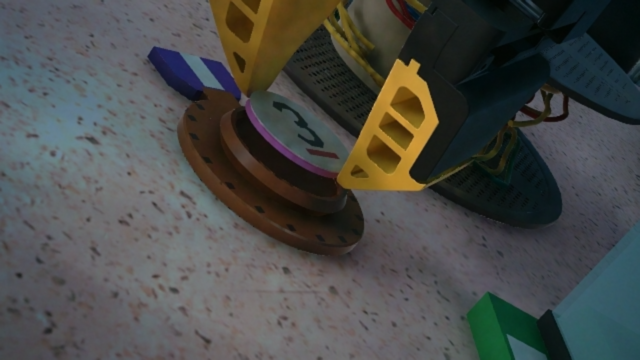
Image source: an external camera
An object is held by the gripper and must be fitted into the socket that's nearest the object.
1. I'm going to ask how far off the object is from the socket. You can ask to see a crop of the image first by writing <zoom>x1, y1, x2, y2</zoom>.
<zoom>190, 60, 420, 290</zoom>
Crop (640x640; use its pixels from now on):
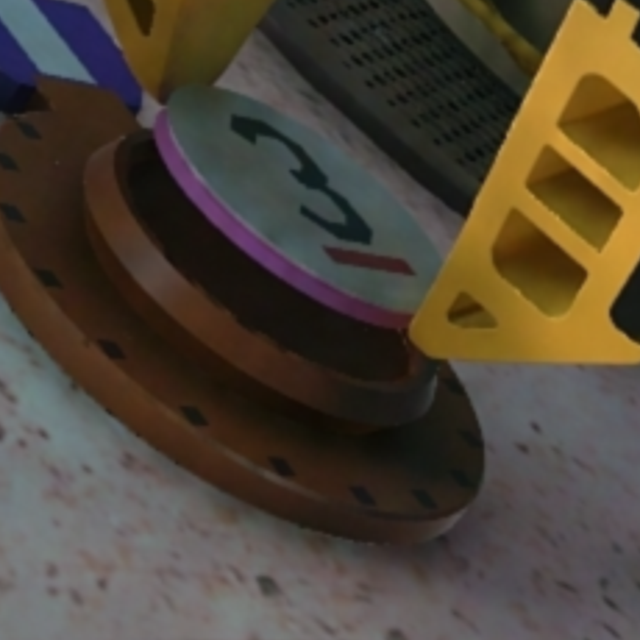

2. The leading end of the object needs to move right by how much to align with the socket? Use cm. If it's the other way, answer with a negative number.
+0.1

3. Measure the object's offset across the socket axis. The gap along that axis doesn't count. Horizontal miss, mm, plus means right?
-1 mm

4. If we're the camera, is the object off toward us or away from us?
toward us

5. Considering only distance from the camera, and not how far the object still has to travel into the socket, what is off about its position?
It is too close to the camera

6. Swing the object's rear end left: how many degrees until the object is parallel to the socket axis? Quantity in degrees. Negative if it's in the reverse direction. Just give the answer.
0
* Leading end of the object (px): (295, 216)
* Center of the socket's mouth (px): (279, 257)
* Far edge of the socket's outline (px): (318, 205)
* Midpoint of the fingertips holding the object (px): (299, 211)
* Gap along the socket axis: 0.6 cm
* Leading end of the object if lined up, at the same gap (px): (308, 219)
